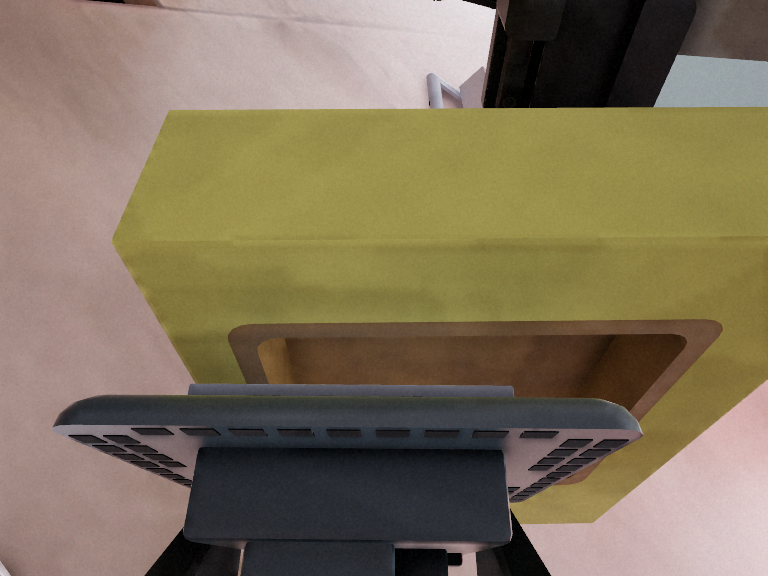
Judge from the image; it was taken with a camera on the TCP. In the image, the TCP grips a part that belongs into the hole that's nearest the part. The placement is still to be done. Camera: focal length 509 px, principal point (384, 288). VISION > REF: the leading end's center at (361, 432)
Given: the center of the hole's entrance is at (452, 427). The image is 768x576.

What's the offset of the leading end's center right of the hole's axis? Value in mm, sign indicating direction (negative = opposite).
-20.7
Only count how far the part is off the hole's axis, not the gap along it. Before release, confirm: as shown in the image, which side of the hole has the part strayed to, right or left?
Left
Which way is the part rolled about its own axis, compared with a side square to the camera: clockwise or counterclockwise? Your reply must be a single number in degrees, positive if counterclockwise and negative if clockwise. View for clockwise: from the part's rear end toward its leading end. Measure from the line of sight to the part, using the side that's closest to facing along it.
3
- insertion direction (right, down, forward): [-0.01, -0.78, 0.63]
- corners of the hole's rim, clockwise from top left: (252, 338), (697, 333), (569, 480), (305, 483)
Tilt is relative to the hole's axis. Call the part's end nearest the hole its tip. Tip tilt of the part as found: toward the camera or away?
As found, the tip is tilted 9° toward the camera.
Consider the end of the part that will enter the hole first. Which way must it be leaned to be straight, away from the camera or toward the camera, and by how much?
Away from the camera, 9°
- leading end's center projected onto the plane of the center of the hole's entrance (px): (361, 395)
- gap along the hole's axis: 8.5 mm
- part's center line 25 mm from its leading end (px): (356, 567)
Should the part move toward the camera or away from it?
away
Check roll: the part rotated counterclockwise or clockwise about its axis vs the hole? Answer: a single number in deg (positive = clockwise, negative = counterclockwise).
-1
